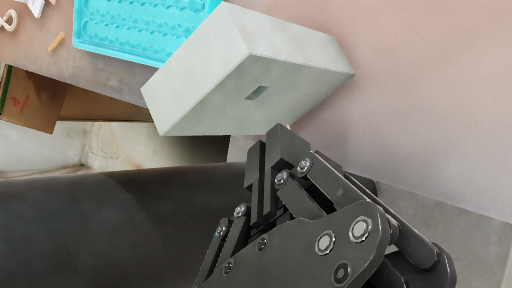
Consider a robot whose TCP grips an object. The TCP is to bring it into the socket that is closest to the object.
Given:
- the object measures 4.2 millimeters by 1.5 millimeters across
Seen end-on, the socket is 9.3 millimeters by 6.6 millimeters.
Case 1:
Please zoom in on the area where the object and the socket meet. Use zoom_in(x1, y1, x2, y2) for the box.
zoom_in(220, 50, 320, 150)
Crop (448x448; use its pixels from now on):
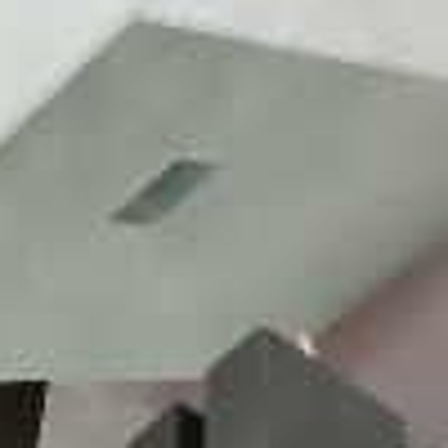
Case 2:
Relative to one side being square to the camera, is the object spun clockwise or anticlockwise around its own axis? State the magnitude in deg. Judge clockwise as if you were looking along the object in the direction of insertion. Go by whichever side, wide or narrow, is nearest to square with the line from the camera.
Can't tell exactly from this view: probably between 6° clockwise and 38° anticlockwise. I'd look again from closer, or from another side.
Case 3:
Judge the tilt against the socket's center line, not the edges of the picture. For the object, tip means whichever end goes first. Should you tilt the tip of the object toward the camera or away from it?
toward
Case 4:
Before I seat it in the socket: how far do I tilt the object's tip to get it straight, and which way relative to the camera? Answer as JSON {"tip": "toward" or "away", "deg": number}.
{"tip": "toward", "deg": 20}
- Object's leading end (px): (287, 346)
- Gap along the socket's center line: 15 mm
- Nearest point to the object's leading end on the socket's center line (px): (241, 342)
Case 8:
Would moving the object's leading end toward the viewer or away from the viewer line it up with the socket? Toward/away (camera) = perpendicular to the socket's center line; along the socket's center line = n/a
Toward
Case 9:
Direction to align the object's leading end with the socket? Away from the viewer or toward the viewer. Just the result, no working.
Toward
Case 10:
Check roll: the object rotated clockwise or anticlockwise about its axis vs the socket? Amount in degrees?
Hard to tell from this view: somewhere between 22° clockwise and 21° anticlockwise. A closer look or another angle would help.
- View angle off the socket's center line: 67°
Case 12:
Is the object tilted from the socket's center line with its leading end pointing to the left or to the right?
Right
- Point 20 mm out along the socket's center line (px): (266, 391)
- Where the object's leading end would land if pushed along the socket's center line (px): (211, 201)
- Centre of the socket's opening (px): (165, 193)
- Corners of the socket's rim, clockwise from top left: (105, 221), (178, 158), (224, 164), (152, 225)
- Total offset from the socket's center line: 7 mm
